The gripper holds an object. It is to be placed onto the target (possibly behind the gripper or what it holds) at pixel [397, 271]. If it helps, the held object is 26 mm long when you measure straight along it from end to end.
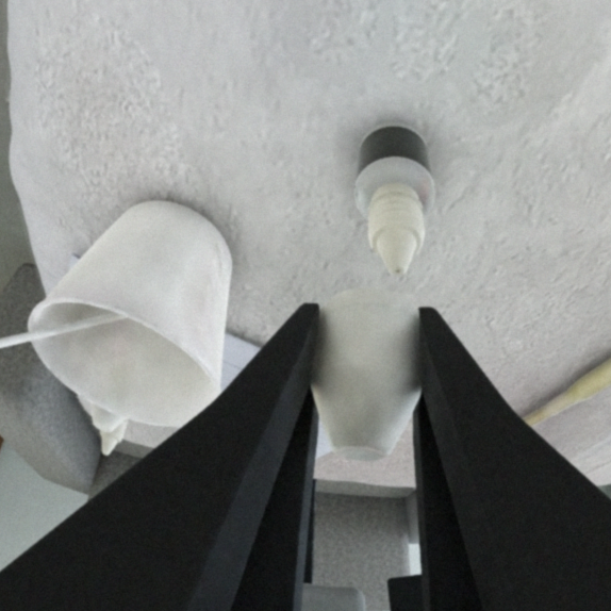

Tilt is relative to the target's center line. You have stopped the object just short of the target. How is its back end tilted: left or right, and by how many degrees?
Left, 5°
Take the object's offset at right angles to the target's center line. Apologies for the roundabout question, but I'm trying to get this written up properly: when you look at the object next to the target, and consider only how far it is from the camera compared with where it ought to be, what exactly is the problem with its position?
It's too close to the camera
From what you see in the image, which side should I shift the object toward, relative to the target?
The right
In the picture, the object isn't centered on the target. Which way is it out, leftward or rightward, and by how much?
Leftward, 5.9 mm
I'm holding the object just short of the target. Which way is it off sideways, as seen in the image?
Left.
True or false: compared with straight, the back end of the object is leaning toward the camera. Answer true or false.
false
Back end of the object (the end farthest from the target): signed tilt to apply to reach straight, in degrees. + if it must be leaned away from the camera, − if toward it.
-4°
